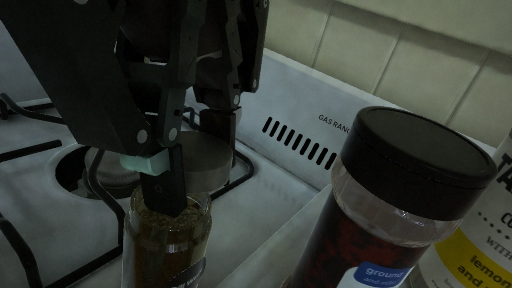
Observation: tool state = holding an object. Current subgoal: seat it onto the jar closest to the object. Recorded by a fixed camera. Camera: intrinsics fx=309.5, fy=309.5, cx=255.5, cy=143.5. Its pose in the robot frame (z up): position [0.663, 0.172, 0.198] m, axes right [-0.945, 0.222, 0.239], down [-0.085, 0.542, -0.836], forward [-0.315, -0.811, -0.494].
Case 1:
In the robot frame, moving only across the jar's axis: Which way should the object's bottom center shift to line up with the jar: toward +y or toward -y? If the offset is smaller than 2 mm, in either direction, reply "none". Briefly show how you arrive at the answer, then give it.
Move to the right ≈ -6.6 mm, along [-0.99, 0.13, 0.00]
Move further from the camera ≈ -22.6 mm, along [-0.13, -0.99, 0.00]
y: -6.6 × 0.13 + -22.6 × -0.99 = 21.5 mm
So: +y

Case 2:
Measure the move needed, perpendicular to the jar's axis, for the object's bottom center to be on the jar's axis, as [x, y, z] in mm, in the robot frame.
[9.4, 21.6, 0.0]

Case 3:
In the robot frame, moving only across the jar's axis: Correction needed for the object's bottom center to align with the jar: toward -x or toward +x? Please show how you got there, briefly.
Move to the right ≈ -6.6 mm, along [-0.99, 0.13, 0.00]
Move further from the camera ≈ -22.6 mm, along [-0.13, -0.99, 0.00]
x: -6.6 × -0.99 + -22.6 × -0.13 = 9.5 mm
So: +x

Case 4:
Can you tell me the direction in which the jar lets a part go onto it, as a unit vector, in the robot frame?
[0.00, 0.00, -1.00]

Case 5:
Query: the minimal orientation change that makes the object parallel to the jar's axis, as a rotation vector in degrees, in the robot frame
[-4, -4, 0]

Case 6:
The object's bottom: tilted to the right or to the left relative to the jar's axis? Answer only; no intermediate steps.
Right

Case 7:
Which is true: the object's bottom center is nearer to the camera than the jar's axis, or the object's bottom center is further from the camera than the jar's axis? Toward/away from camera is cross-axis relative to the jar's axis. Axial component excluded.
Further
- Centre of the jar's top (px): (172, 200)
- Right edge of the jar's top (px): (212, 204)
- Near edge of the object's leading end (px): (187, 195)
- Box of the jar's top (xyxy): [130, 175, 211, 230]
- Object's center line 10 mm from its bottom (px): (191, 154)
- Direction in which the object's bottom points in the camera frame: [-0.15, 0.88, 0.46]
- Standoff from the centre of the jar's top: 2.9 mm
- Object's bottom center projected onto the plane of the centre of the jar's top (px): (189, 174)
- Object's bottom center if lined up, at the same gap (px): (173, 195)
